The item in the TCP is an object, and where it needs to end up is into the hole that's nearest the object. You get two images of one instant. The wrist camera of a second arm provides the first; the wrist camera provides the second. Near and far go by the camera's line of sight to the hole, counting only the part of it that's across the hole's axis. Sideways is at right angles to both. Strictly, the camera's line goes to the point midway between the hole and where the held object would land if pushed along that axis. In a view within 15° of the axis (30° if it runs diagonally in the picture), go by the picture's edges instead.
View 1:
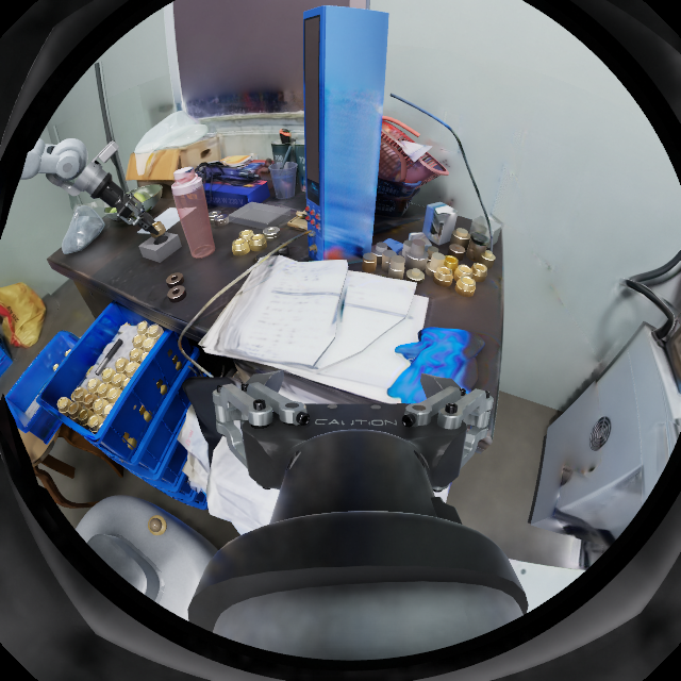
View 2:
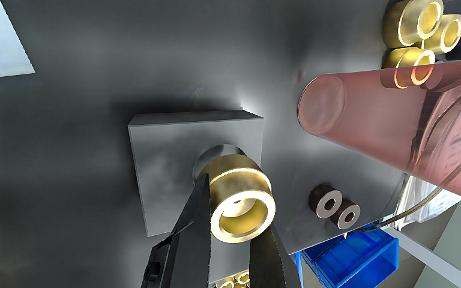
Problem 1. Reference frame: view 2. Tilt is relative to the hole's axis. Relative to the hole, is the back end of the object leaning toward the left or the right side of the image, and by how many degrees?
Toward the left side, 6 degrees
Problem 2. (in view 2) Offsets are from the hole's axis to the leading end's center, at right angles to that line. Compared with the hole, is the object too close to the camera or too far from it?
Too close
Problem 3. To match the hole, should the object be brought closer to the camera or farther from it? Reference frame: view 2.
Farther
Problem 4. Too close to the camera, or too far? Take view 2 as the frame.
Too close.
